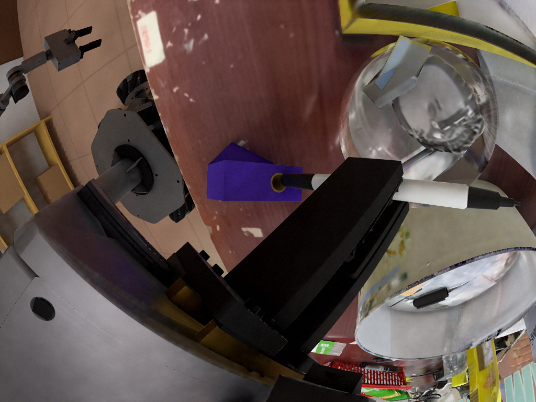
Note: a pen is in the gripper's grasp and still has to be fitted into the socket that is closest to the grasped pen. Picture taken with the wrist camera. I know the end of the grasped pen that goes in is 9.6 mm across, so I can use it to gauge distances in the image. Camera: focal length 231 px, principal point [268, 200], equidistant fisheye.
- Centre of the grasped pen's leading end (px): [283, 179]
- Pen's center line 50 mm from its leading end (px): [348, 184]
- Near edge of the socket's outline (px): [272, 182]
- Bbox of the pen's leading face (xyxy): [278, 173, 287, 185]
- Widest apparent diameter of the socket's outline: 16 px
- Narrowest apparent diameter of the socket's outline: 13 px
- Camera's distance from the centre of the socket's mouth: 15.2 cm
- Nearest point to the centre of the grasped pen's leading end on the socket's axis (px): [279, 182]
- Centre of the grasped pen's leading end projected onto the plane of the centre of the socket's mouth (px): [282, 179]

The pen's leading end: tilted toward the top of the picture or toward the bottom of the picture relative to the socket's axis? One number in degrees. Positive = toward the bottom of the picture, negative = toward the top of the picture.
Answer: -3.8

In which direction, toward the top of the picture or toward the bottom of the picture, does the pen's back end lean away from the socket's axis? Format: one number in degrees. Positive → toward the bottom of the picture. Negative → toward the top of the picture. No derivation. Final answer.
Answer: 3.8

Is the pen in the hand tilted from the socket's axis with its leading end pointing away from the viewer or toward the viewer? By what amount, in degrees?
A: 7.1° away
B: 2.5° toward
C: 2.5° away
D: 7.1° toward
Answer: D

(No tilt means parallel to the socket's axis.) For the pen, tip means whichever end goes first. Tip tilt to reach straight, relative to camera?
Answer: 7.1° away from the camera.

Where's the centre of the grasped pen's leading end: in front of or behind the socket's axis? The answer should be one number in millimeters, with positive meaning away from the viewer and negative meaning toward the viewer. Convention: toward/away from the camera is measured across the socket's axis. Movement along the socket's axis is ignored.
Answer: 2.9

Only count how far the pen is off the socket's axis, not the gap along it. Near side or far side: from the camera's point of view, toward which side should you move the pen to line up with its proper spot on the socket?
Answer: Near side
